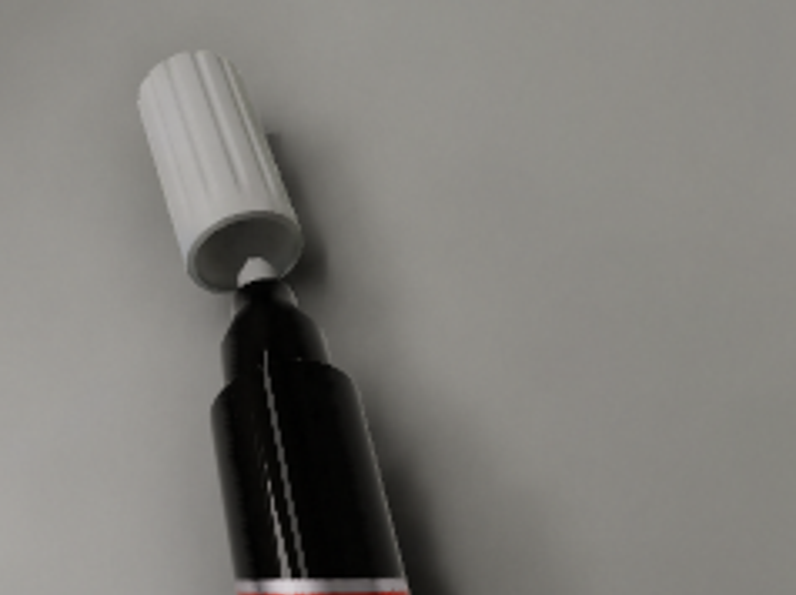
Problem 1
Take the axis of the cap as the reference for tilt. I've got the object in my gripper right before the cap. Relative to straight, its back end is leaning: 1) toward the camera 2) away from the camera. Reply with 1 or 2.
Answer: 1
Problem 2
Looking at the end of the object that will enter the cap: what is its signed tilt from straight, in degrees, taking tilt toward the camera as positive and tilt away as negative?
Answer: -5°
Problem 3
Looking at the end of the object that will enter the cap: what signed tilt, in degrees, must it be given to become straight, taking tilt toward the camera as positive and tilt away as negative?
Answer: 5°
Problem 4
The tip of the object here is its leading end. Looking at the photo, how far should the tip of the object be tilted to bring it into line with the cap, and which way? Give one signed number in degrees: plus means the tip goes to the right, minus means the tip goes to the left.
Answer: -5°
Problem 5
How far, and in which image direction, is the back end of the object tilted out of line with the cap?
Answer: 5° to the left
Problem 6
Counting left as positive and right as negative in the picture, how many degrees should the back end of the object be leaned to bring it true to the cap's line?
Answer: -5°
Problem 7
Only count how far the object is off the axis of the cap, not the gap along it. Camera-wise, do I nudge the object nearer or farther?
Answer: farther
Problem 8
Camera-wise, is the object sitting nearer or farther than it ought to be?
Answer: nearer
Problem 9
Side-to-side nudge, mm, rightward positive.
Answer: -0.7 mm
